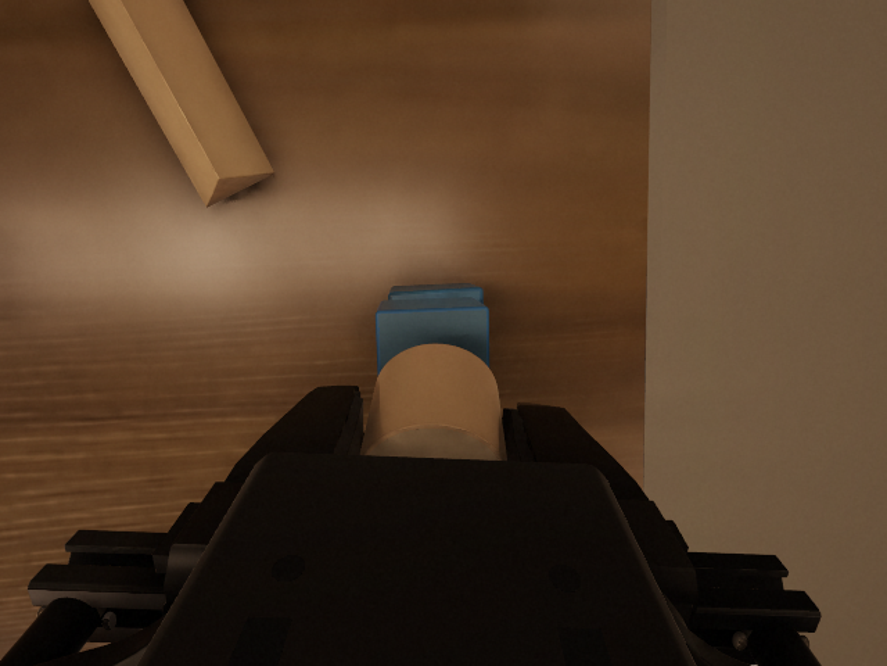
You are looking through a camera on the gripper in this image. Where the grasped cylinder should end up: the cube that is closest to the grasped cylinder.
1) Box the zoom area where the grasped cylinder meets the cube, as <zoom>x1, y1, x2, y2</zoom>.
<zoom>250, 280, 530, 560</zoom>
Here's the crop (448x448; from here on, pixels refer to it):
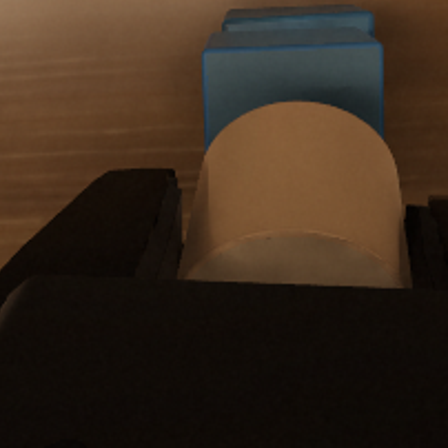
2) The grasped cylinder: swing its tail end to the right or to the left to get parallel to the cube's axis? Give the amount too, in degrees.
5° right
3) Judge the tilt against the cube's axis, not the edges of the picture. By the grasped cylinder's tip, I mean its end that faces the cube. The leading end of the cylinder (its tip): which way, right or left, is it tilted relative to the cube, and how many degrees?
Right, 5°
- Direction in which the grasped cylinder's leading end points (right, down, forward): [0.01, -0.48, 0.88]
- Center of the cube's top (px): x=295, y=133
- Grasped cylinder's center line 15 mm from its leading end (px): x=296, y=251
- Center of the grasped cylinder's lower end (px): x=299, y=185
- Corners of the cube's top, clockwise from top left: x=198, y=47, x=384, y=40, x=387, y=214, x=207, y=223
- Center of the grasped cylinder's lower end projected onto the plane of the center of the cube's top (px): x=295, y=170
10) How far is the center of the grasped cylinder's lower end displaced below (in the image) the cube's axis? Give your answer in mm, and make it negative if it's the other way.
6.0
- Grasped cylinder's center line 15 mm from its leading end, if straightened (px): x=306, y=217
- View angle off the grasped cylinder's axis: 36°
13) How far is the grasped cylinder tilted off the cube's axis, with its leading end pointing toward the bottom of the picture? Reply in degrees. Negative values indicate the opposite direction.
-20
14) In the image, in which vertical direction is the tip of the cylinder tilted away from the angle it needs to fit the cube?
Up
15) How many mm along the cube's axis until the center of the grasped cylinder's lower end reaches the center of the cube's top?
Can't tell exactly when looking along the axis: probably 3 to 17 mm. A side view would help.
